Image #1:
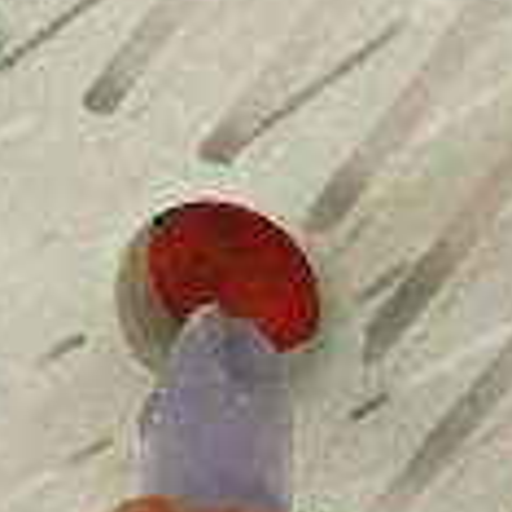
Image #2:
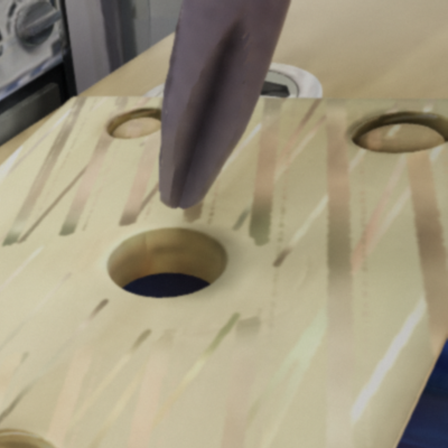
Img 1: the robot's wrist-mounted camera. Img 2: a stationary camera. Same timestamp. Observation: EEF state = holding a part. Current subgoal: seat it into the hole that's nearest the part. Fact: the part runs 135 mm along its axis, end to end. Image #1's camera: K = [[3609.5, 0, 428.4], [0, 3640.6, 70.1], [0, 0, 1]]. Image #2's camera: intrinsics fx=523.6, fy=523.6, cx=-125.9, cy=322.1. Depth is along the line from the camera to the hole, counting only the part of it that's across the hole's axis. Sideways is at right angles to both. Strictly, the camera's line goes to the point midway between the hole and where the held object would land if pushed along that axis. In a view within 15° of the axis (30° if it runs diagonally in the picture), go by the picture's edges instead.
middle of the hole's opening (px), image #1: [215, 301]
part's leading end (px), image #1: [217, 336]
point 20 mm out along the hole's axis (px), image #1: [144, 397]
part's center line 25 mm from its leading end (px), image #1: [216, 480]
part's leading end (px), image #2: [178, 202]
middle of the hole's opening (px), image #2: [164, 260]
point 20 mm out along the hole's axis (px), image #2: [161, 131]
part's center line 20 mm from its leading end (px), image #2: [225, 35]
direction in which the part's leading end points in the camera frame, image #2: [0.14, 0.73, 0.67]
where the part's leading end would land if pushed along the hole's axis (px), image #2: [177, 252]
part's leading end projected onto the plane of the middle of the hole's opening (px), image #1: [246, 296]
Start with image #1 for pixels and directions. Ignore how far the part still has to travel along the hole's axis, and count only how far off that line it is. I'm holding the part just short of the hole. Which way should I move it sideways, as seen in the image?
Left.
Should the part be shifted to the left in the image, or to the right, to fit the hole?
It should be shifted to the left.
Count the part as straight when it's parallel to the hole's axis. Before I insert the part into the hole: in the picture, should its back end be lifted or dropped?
Lifted
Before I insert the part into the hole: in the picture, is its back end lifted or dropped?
Dropped
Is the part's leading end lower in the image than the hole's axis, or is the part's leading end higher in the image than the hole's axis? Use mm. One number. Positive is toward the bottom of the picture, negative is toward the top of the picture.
-0.5
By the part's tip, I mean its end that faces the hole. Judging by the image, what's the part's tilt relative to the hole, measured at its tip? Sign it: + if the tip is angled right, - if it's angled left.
-13°
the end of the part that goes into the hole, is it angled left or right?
left
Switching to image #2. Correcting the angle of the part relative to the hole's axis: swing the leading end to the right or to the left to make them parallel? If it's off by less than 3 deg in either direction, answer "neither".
right
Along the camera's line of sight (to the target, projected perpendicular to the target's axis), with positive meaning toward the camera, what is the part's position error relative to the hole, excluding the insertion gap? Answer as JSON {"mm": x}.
{"mm": -1.5}
